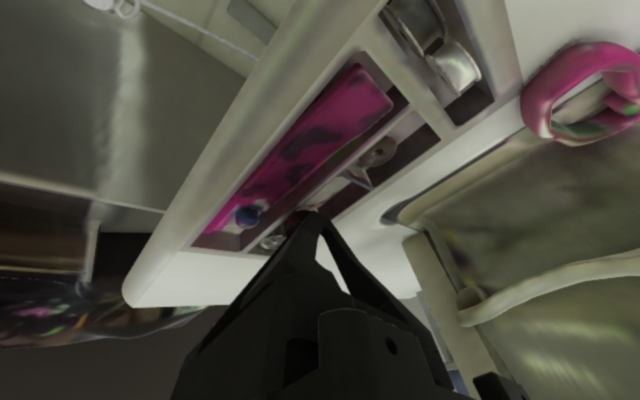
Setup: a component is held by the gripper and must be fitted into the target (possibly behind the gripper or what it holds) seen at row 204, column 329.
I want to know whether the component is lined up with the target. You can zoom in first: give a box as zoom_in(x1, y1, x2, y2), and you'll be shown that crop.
zoom_in(170, 100, 430, 360)
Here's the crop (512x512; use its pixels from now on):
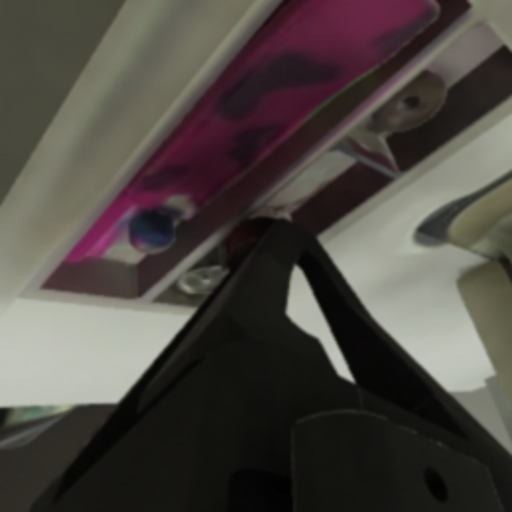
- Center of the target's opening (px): (313,205)
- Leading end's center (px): (258,240)
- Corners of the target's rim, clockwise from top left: (232,231), (332,146), (396,179), (298,249)
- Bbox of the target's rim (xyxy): [232, 146, 396, 249]
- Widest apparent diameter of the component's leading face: 66 px
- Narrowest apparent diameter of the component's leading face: 44 px
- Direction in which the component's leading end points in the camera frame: [-0.21, -0.66, 0.72]
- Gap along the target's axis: 4 mm
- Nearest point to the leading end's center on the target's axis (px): (316,216)
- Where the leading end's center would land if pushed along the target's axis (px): (256,229)
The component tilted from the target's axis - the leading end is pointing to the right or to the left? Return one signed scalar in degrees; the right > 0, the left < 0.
-1.6
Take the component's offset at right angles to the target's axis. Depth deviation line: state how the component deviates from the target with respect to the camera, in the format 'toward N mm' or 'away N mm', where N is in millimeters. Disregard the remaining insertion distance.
away 6 mm
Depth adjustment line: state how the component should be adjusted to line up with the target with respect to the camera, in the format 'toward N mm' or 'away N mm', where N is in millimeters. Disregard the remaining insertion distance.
toward 6 mm
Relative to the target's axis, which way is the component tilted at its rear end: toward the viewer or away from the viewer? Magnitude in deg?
Toward, 12.3 deg
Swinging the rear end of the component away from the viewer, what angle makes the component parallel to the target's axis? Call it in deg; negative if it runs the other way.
+12.3
